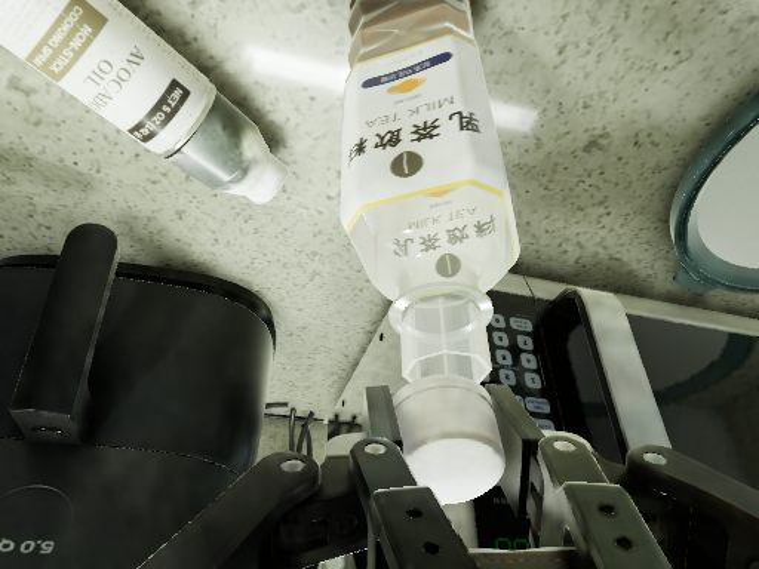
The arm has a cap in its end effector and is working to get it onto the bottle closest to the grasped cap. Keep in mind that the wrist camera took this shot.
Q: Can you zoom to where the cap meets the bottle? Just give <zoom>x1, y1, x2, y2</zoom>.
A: <zoom>360, 310, 570, 520</zoom>
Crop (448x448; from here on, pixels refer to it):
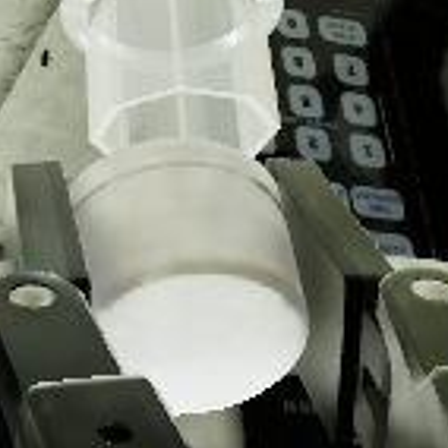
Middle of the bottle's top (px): [183, 134]
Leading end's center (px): [167, 214]
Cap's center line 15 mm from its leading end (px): [183, 303]
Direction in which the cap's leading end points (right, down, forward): [-0.05, -0.59, 0.80]
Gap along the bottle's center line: 8 mm
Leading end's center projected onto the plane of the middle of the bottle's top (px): [163, 161]
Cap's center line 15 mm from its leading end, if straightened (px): [176, 318]

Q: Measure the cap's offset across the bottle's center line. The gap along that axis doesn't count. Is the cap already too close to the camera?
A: No

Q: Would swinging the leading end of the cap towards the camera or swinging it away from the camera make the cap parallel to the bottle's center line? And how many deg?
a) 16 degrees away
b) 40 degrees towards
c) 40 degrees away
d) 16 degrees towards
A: d

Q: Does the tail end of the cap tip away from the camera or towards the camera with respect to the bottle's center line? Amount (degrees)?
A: 16 degrees towards

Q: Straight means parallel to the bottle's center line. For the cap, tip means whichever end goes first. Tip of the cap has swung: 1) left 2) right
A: 1

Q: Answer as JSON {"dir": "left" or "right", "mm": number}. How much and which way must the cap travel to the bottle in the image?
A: {"dir": "right", "mm": 3}
